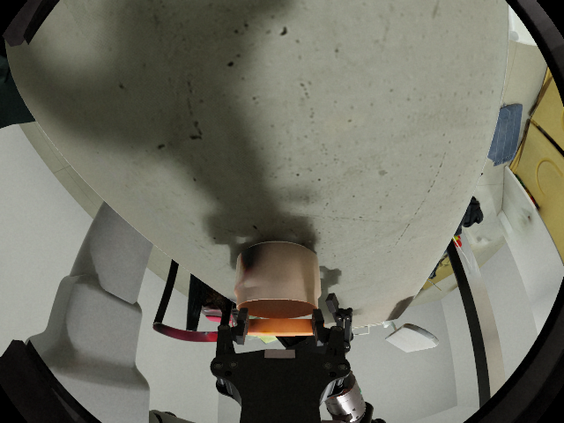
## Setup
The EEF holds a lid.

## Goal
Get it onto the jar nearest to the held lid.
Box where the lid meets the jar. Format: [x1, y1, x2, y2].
[190, 220, 370, 400]
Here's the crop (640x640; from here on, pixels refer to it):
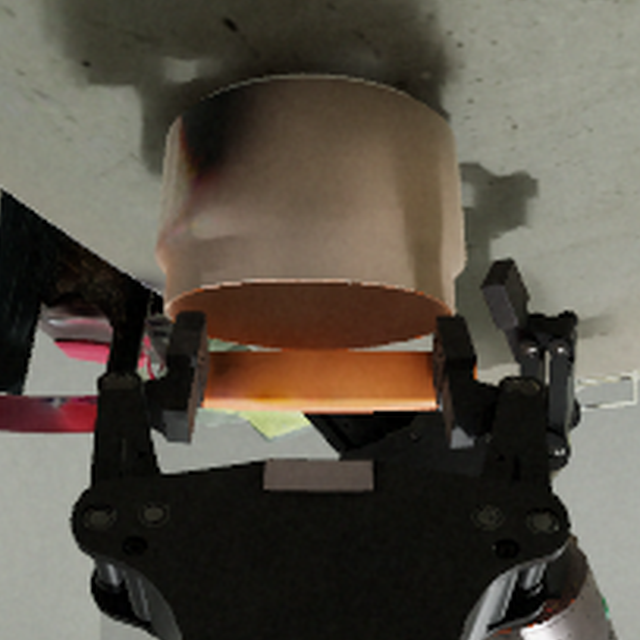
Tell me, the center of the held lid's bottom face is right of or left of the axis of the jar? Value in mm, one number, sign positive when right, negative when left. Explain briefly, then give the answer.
Leading end at (323, 363), jar at (309, 320)
Gap along the axis ≈ 10.2 mm
Pushed straight on, it lands at (323, 331)
Its miss has a component of 14.5 px right
Scale that way ≈ 3.42 px/mm
Offset = 14.5 / 3.42 = 4.2 mm
=> 4.2
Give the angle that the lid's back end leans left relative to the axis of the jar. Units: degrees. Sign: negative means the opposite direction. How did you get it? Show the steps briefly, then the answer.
Leading end at (323, 363)
10 mm back along its center line: (323, 396)
If it were straight, that would be at (323, 395)
The difference has a component of 0.2 px right
At about 3.43 px/mm, that's 0.2 / 3.43 = 0.1 mm
Its back end leans asin(0.1 / 10) = 1° that way, so its leading end points left
=> -1
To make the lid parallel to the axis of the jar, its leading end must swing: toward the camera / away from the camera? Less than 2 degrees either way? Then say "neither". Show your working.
If it were straight, the lid would be seen about 79° from end-on
It's seen about 86° from end-on
Its back end leans 86 - 79 = 7° away from the camera, so its leading end points toward the camera
=> Away
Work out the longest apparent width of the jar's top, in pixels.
291
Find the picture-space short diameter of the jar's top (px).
72
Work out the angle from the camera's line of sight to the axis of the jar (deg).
76
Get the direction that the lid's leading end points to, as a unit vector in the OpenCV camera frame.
[0.00, -0.84, 0.54]
